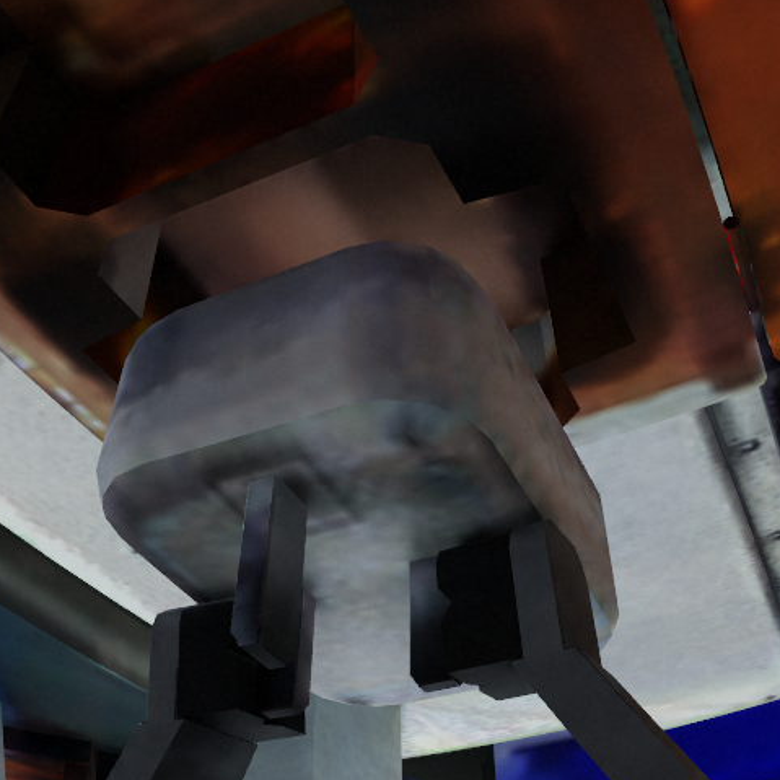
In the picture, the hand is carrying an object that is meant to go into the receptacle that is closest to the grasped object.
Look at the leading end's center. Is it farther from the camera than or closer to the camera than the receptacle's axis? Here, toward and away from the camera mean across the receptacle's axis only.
Closer
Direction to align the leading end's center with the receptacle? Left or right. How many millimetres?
Left, 3.9 mm
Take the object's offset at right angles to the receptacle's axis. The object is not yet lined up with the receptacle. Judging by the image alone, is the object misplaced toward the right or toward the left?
Toward the right
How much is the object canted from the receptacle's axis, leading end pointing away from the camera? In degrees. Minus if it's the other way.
5
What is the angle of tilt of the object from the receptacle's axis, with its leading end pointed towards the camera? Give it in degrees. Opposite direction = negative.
-5
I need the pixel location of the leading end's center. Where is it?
[382, 433]
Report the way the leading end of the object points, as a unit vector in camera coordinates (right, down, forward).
[0.03, -0.58, 0.81]
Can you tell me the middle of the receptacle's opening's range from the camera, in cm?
17.7 cm
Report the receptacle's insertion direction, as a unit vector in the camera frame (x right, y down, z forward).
[0.01, -0.64, 0.77]
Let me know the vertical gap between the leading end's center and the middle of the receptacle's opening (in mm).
22.4 mm
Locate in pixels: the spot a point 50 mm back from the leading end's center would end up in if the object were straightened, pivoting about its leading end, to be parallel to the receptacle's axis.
[386, 734]
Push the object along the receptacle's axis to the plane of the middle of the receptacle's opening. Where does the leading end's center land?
[380, 328]
